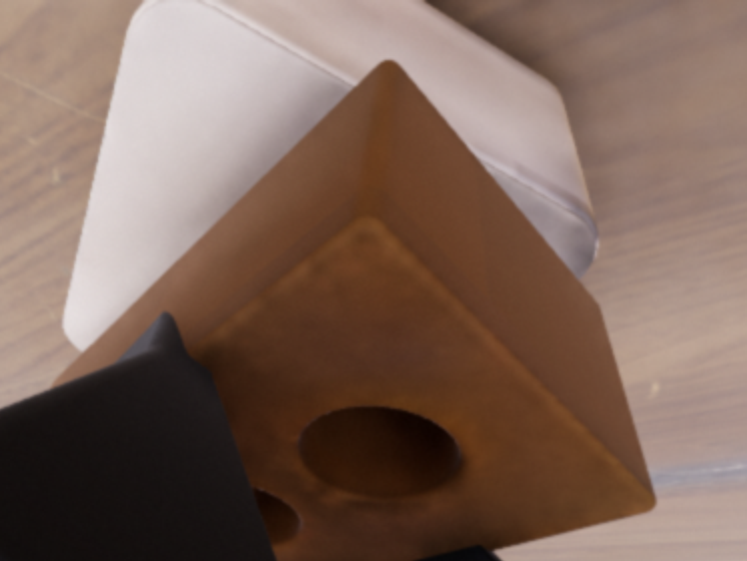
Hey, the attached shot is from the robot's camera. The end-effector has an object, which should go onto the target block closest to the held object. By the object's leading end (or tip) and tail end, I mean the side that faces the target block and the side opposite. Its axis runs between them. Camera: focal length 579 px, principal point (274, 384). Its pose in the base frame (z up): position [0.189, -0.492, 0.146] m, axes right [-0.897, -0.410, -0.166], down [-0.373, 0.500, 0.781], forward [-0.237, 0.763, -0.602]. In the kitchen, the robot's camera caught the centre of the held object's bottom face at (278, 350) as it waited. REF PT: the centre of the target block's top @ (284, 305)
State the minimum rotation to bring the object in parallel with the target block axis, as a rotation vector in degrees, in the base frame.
[-3, -2, 0]
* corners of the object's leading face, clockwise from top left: (53, 380), (390, 49), (603, 307), (227, 487)
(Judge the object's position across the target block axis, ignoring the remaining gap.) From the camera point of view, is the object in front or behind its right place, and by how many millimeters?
In front, 5 mm
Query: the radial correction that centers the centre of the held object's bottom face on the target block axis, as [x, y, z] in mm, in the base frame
[-0.4, 4.6, 0.0]
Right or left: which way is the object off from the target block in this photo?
It's off to the right.
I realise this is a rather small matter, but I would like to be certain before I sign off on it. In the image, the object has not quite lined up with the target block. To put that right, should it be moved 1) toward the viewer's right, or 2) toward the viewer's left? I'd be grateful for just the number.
2
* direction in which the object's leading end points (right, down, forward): [0.18, -0.74, 0.65]
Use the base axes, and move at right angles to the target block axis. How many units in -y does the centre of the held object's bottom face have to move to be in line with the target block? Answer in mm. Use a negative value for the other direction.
-5
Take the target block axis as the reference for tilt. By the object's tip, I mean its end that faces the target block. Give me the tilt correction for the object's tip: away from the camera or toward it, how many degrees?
Toward the camera, 4°
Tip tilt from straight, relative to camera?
4° away from the camera.
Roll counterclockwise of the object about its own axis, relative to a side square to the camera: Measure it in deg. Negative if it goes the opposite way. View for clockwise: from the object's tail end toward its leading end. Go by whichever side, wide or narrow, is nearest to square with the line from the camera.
-33
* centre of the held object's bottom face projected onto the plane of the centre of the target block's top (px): (291, 291)
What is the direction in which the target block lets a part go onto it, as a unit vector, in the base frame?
[0.00, 0.00, -1.00]
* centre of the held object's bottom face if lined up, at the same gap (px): (271, 363)
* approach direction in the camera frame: [0.17, -0.78, 0.60]
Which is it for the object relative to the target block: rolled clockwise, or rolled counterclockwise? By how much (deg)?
clockwise, 17°
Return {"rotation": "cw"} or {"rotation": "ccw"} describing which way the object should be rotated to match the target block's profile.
{"rotation": "ccw"}
